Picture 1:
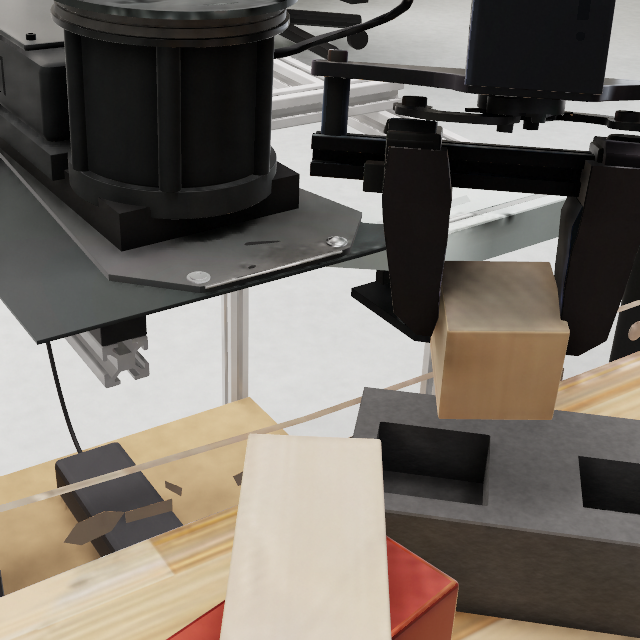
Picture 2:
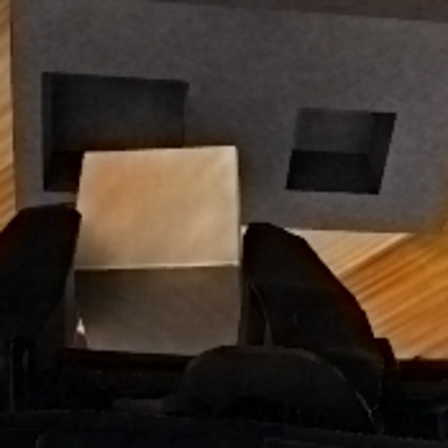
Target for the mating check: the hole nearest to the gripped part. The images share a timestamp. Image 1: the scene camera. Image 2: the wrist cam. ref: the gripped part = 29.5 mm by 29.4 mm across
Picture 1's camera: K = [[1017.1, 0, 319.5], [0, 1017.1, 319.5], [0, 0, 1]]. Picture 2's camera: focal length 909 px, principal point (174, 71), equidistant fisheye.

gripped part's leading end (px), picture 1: (488, 382)
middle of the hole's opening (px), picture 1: (431, 461)
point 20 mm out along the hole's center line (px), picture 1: (437, 402)
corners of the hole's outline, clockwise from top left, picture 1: (379, 421), (490, 435), (488, 506), (366, 490)
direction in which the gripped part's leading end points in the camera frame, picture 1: [0.00, 0.78, 0.63]
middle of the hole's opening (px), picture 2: (112, 138)
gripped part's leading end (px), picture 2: (166, 200)
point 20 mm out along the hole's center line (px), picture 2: (105, 190)
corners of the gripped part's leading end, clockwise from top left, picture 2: (83, 150), (236, 143), (242, 245), (105, 250)
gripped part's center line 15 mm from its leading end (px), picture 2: (163, 257)
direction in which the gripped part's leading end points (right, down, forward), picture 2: [0.03, -0.62, 0.79]
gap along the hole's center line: 26.3 mm
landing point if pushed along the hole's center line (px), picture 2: (169, 131)
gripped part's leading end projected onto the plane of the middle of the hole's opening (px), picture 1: (477, 460)
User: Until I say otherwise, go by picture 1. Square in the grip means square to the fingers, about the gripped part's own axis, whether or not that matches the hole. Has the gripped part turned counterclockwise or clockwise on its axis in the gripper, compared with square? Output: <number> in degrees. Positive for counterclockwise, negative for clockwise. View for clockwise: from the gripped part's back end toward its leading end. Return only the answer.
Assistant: +8
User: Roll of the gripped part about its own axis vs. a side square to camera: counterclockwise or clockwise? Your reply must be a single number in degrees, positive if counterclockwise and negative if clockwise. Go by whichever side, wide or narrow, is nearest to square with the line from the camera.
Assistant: +12
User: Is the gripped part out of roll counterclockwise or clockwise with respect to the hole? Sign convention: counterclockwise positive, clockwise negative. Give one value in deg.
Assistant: +9
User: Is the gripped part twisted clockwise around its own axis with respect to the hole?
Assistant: no
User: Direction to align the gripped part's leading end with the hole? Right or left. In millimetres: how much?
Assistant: left, 12.7 mm
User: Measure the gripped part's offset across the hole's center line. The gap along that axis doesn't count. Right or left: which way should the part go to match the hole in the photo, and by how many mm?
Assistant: Left, 12.7 mm
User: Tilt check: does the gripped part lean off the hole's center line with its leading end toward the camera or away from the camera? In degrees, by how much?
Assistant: away, 10°
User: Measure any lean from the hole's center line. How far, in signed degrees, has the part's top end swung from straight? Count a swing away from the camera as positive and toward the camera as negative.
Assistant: -10°
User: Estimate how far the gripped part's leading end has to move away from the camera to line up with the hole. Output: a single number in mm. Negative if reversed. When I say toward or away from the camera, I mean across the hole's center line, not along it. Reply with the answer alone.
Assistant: -3.4
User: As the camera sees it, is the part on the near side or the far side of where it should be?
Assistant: the far side
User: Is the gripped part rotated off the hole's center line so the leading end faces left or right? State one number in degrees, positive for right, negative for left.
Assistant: 0
